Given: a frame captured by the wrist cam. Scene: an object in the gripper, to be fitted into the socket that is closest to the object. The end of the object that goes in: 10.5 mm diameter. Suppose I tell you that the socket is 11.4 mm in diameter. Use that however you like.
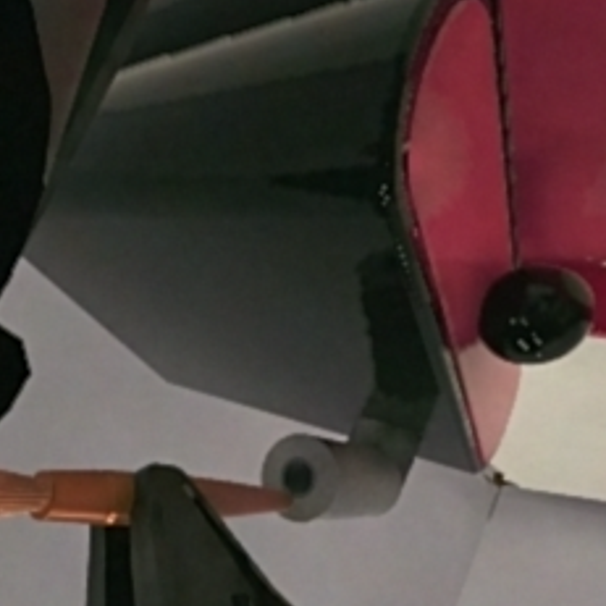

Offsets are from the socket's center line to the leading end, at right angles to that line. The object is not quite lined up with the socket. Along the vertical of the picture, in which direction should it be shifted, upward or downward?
Upward

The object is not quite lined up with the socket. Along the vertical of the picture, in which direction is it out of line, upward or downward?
Downward

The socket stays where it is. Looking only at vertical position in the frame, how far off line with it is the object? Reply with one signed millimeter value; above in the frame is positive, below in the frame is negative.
-8 mm

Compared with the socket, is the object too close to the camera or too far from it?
Too far

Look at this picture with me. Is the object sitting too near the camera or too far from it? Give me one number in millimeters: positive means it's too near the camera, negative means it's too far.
-3 mm

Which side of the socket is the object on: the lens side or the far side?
the far side
